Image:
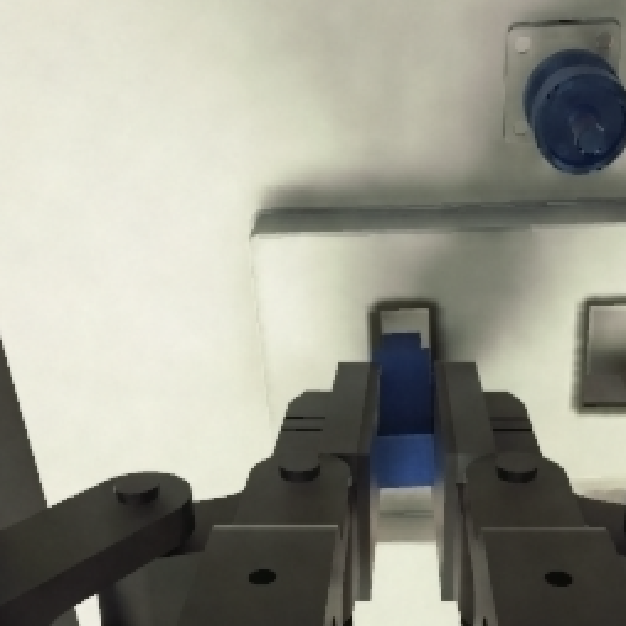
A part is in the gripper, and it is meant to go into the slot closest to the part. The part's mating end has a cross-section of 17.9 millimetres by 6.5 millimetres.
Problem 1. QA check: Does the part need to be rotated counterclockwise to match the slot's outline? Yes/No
No

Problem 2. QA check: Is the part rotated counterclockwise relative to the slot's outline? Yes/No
Yes

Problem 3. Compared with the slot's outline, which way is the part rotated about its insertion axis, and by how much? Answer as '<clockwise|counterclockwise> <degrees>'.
counterclockwise 4

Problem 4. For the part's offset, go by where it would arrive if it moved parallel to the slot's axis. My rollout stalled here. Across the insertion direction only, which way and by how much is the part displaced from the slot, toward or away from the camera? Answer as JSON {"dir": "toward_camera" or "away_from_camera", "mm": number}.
{"dir": "away_from_camera", "mm": 1.5}

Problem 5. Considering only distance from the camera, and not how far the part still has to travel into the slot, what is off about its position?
It is too far from the camera

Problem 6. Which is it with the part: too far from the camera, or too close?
Too far from the camera, 1.5 mm.

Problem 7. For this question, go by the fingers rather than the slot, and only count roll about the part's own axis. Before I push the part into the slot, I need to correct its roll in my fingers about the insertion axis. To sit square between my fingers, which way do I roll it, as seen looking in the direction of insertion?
Clockwise

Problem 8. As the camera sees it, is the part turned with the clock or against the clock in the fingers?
against

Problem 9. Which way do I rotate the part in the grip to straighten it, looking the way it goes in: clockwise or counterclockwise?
clockwise
